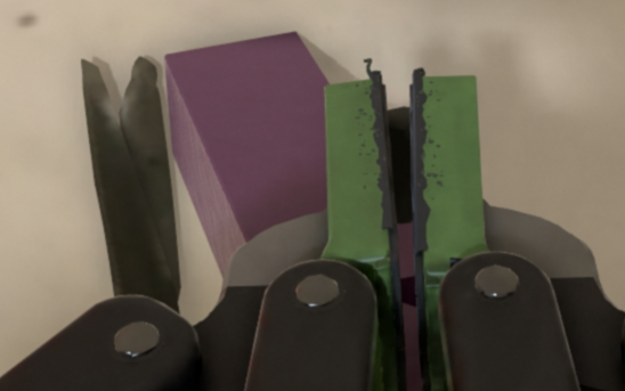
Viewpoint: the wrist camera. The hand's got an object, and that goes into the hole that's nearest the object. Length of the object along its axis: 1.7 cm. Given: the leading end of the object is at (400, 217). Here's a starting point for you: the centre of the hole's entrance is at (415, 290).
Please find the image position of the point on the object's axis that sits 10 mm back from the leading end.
(402, 157)
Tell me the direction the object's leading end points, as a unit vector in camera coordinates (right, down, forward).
[-0.02, 0.90, 0.44]
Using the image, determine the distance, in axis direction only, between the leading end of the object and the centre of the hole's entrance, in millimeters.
15.7
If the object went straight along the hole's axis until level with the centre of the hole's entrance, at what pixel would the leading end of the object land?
(396, 297)
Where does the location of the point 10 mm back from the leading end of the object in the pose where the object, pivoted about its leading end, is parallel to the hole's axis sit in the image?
(403, 162)
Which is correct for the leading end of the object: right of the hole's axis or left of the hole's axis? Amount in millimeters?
2.8 mm left
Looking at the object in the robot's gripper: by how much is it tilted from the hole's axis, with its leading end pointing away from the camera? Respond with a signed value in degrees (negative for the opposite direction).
-7
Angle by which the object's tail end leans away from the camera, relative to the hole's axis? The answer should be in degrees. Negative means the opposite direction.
7
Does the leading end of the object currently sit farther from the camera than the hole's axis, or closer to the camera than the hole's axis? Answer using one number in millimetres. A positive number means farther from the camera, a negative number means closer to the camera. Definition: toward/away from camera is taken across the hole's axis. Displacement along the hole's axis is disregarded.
-1.8
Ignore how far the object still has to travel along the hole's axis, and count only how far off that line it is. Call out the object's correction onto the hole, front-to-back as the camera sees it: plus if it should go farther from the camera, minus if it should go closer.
+1.8 mm
